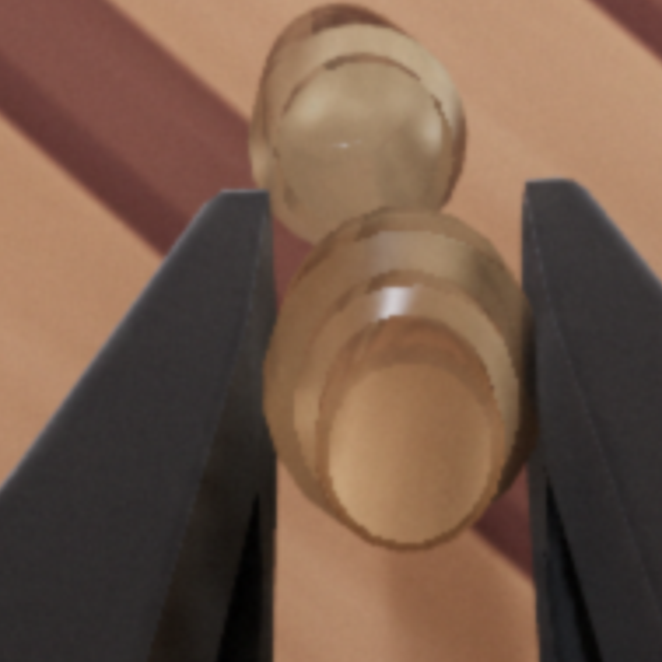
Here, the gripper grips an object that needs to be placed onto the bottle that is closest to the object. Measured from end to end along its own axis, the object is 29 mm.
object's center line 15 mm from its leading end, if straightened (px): (417, 398)

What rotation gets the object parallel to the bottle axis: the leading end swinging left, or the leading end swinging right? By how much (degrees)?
2° left

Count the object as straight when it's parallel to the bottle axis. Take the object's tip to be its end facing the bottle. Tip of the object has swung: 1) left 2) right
2

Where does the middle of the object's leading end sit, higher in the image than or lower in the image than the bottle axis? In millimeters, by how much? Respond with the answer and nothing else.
9 mm lower

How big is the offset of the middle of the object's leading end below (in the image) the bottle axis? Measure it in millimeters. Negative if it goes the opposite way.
9
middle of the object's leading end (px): (403, 339)

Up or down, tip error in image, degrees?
Down 2°

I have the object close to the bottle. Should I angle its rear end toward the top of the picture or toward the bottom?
Bottom
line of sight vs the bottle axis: 6°
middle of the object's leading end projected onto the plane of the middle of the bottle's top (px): (399, 323)
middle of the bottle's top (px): (364, 154)
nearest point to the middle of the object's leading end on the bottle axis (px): (366, 163)
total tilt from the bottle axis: 3°
